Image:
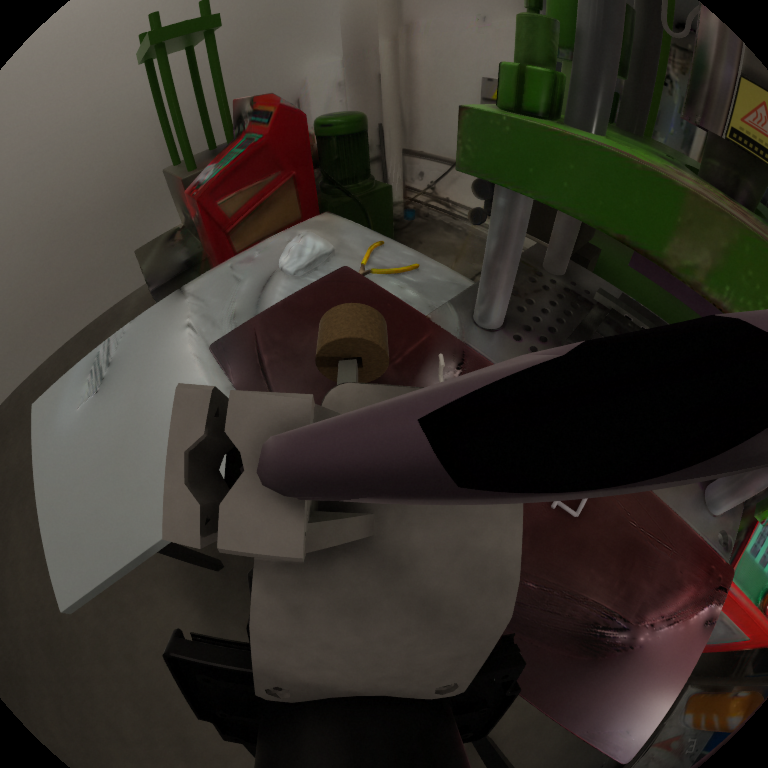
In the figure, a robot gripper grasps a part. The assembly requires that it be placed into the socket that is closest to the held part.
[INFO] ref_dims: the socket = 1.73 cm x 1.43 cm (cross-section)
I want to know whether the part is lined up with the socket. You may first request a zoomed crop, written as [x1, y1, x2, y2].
[310, 320, 410, 420]
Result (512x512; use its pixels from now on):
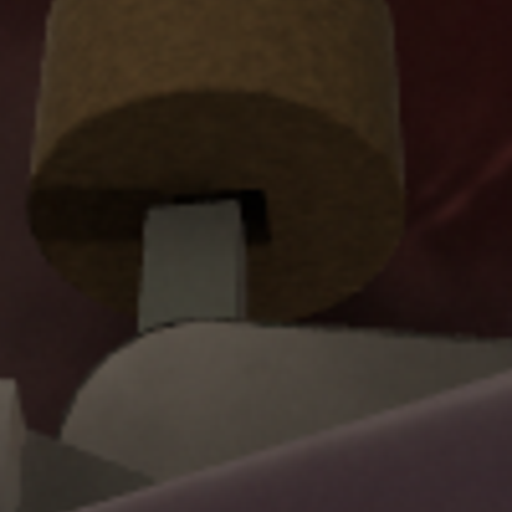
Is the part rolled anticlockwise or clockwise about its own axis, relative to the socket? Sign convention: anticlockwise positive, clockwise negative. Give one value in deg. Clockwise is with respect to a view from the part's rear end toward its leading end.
2
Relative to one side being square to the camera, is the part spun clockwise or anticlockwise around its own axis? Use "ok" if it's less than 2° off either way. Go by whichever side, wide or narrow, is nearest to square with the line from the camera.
Anticlockwise
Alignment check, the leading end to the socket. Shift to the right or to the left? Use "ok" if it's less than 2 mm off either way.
Right
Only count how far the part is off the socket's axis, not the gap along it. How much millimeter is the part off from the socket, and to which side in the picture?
3.1 mm to the left
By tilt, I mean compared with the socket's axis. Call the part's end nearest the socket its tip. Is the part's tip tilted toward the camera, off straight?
No.
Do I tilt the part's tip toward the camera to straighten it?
Yes.
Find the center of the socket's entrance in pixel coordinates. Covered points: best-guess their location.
(216, 219)
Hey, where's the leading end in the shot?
(197, 232)
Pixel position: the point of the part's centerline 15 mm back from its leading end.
(195, 288)
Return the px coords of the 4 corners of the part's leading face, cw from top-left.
(146, 207), (238, 197), (247, 256), (157, 265)
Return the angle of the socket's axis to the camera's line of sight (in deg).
50°
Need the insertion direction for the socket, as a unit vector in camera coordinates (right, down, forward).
[-0.04, -0.80, 0.59]
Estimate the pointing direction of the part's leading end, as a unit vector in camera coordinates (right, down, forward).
[-0.06, -0.64, 0.77]
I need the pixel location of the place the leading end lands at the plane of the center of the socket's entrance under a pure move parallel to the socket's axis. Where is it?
(197, 207)
